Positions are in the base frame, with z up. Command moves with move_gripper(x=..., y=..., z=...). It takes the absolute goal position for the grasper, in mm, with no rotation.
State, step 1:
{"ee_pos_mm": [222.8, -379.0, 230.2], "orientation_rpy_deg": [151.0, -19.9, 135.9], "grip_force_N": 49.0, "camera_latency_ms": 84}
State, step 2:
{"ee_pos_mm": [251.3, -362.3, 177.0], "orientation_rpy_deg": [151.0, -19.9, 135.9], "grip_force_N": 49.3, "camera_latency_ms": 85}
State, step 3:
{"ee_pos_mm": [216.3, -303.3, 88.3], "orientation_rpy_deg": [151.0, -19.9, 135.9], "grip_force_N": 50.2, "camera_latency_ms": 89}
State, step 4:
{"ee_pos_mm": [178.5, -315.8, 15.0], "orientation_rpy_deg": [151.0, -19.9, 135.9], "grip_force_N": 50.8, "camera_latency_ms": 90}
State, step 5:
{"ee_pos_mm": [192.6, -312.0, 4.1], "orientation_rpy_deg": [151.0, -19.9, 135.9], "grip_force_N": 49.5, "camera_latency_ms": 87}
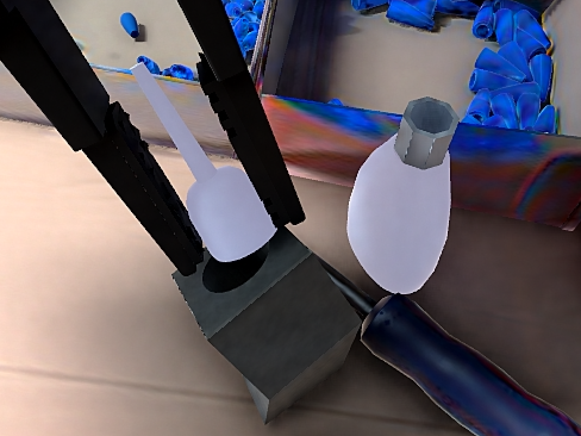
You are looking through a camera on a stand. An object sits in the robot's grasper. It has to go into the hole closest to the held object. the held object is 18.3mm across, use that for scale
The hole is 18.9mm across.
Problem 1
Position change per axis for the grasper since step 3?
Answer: [-23.7, -8.7, -84.2]
